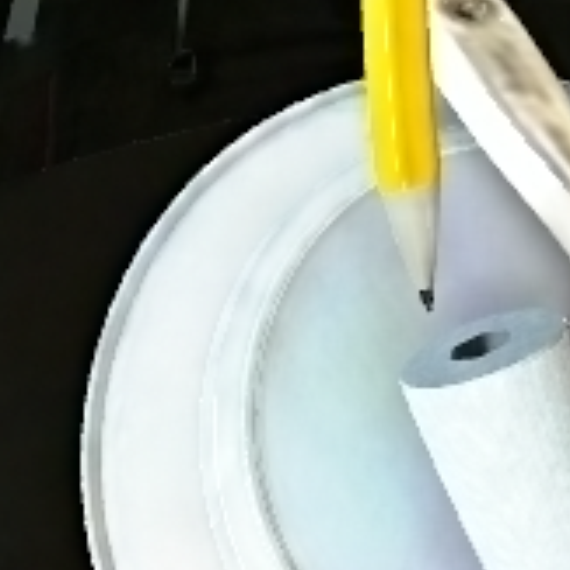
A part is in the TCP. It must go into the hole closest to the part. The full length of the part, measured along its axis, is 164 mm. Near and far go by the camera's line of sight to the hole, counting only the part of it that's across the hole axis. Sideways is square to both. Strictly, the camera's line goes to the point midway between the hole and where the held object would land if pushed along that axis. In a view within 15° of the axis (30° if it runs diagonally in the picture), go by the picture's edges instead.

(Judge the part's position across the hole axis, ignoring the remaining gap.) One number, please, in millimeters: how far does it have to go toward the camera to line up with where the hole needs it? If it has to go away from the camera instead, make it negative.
-5 mm
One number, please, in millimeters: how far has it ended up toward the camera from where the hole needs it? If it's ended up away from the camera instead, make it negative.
+5 mm
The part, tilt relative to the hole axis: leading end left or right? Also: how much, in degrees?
left, 8.6°
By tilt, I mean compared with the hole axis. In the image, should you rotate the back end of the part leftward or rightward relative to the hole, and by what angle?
Leftward, 8.6°
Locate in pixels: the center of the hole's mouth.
(480, 344)
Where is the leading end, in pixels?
(429, 312)
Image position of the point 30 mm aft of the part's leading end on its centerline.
(397, 38)
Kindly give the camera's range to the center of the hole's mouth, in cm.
8.1 cm
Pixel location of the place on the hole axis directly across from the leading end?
(461, 289)
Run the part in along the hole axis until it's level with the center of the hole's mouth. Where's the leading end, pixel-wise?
(450, 370)
